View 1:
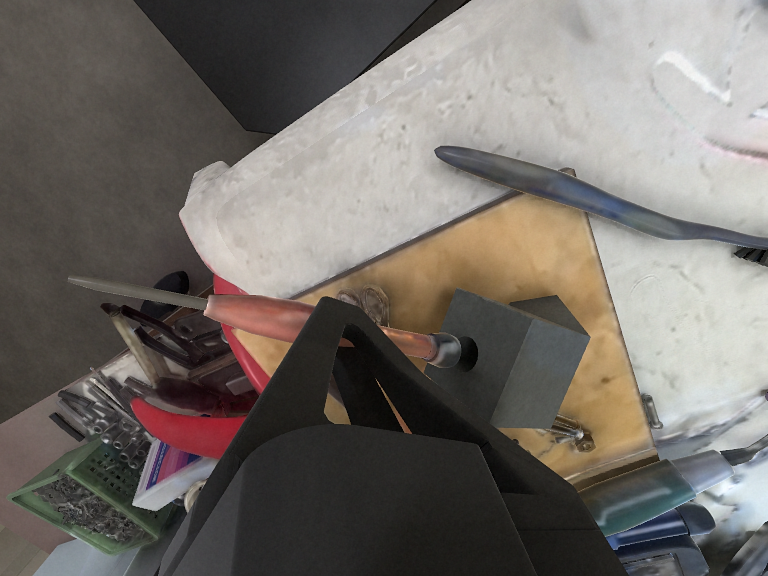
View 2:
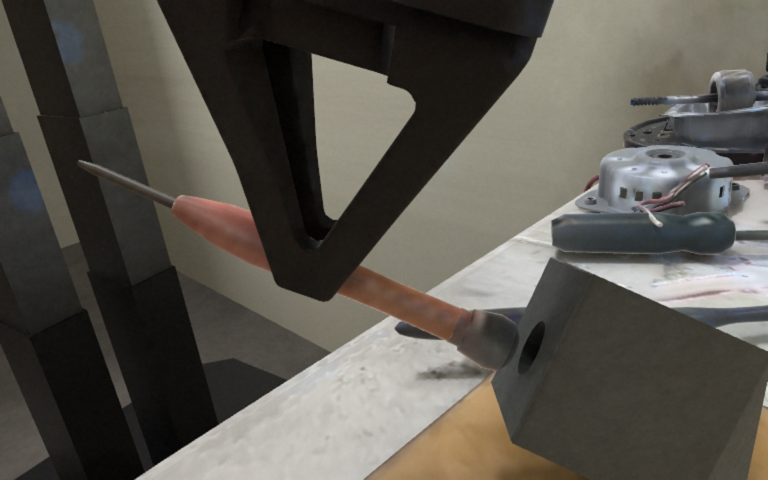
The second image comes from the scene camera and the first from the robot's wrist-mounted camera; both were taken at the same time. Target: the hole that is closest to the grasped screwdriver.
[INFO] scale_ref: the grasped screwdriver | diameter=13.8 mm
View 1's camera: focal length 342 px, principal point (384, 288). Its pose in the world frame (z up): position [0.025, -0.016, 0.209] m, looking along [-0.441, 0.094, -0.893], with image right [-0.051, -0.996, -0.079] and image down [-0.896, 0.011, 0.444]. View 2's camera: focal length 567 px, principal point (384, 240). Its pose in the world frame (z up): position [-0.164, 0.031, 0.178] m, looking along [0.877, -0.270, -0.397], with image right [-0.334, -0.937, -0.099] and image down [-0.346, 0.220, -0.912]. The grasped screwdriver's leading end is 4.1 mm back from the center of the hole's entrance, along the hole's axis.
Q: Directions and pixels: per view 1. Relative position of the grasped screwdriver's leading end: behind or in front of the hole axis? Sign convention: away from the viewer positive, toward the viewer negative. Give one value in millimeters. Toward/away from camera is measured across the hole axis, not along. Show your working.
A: View 1: leading end at (452, 352), hole at (463, 354)
View 2: leading end at (512, 349), hole at (531, 347)
Let g be the gap along the axis, d the offset away from view 1's camera, and s the offset downward in view 1
s ≈ 0.0 mm
In view 1 it looks 4.5 mm out along the axis: 0.67 g + 0.74 d = 4.5
In view 2 it looks 3.9 mm out along the axis: 0.97 g - 0.04 d - 0.25 s = 3.9
Solving: g = 4.1 mm, d = 2.4 mm
So: +2.4
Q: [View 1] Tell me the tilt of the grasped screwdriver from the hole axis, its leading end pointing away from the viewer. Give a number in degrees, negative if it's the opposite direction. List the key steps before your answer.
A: If it were straight, the grasped screwdriver would be seen about 44° from end-on
It's seen about 45° from end-on
Its tail end leans 45 - 44 = 1° away from the viewer, so its leading end points toward the viewer
So: -1
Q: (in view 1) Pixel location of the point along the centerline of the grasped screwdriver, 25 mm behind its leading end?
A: (404, 342)
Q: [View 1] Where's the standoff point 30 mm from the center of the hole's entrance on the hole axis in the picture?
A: (407, 343)
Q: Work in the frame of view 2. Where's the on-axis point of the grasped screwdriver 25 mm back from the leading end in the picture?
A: (418, 309)
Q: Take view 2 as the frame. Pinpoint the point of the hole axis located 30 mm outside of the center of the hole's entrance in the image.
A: (420, 297)
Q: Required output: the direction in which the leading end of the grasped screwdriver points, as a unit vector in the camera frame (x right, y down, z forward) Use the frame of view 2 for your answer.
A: [0.92, 0.39, -0.05]
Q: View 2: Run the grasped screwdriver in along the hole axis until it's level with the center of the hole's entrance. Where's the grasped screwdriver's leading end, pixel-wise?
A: (527, 356)
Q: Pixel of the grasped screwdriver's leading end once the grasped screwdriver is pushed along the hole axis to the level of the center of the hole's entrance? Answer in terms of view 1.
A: (459, 353)
